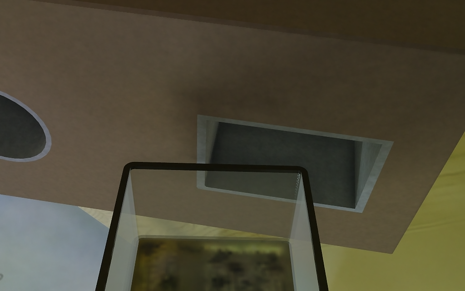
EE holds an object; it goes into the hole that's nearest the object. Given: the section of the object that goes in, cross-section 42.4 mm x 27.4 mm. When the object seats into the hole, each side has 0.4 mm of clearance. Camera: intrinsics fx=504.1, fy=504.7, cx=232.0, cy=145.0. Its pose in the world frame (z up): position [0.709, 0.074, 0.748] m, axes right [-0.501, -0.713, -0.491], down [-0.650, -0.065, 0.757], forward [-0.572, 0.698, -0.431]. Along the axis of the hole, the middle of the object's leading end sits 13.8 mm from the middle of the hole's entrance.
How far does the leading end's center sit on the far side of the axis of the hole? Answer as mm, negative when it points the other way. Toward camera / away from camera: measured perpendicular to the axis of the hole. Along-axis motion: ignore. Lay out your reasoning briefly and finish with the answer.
Leading end at (214, 203), hole at (285, 167)
Gap along the axis ≈ 13.8 mm
Pushed straight in, it lands at (223, 160)
Its miss has a component of 2.5 px away from the camera
Scale that way ≈ 2.34 px/mm
Offset = 2.5 / 2.34 = 1.1 mm
Final answer: 1.1
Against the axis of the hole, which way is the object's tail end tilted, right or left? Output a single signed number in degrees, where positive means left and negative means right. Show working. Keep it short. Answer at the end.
Leading end at (214, 203)
20 mm back along its center line: (212, 270)
If it were straight, that would be at (198, 277)
The difference has a component of 12.9 px right
At about 4.51 px/mm, that's 12.9 / 4.51 = 2.9 mm
Its tail end leans asin(2.9 / 20) = 8° that way, so its leading end points left
Final answer: -8
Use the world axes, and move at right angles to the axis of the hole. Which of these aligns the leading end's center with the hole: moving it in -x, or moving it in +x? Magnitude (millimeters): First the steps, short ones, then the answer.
Move right ≈ 16.6 mm, along [-0.57, -0.75, -0.35]
Move away from the camera ≈ -1.1 mm, along [-0.82, 0.54, 0.18]
x: 16.6 × -0.57 + -1.1 × -0.82 = -8.6 mm
Final answer: 8.6 mm -x
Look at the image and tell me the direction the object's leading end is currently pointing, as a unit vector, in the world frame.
[-0.01, 0.58, -0.81]
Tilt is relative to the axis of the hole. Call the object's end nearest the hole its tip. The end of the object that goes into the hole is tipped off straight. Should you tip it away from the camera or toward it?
toward
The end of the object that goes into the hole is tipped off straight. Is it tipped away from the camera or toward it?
away
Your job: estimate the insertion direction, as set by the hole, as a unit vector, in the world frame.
[0.05, 0.39, -0.92]
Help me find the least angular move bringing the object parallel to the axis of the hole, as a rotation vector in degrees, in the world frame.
[-12, -3, -2]
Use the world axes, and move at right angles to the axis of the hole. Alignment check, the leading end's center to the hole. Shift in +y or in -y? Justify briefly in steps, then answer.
Move right ≈ 16.6 mm, along [-0.57, -0.75, -0.35]
Move away from the camera ≈ -1.1 mm, along [-0.82, 0.54, 0.18]
y: 16.6 × -0.75 + -1.1 × 0.54 = -13.0 mm
Final answer: -y
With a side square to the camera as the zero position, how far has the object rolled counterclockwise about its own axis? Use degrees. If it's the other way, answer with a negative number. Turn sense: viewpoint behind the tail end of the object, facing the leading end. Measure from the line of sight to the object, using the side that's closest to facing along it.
0
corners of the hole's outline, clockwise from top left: (204, 119), (382, 144), (355, 208), (204, 186)
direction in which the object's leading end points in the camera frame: [-0.01, -0.65, 0.76]
